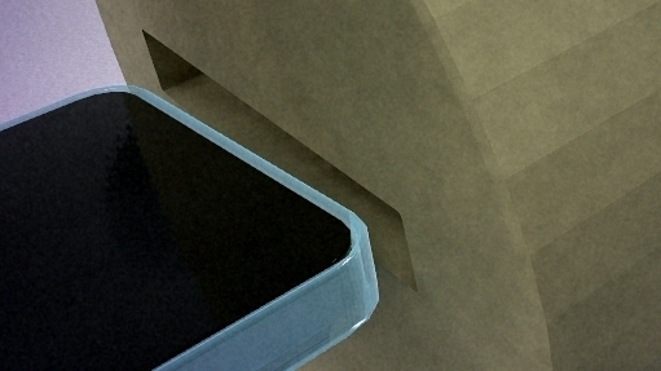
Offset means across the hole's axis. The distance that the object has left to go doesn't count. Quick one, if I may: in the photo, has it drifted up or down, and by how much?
Down, 3.1 mm
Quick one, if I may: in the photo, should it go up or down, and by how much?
Up, 3.1 mm
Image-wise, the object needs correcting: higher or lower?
Higher
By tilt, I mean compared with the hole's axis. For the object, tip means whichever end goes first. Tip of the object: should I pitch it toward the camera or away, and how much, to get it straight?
Toward, 5°
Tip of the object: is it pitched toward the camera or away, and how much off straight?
Away, 5°
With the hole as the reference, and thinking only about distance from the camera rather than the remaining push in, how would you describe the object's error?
Further from the camera than the target
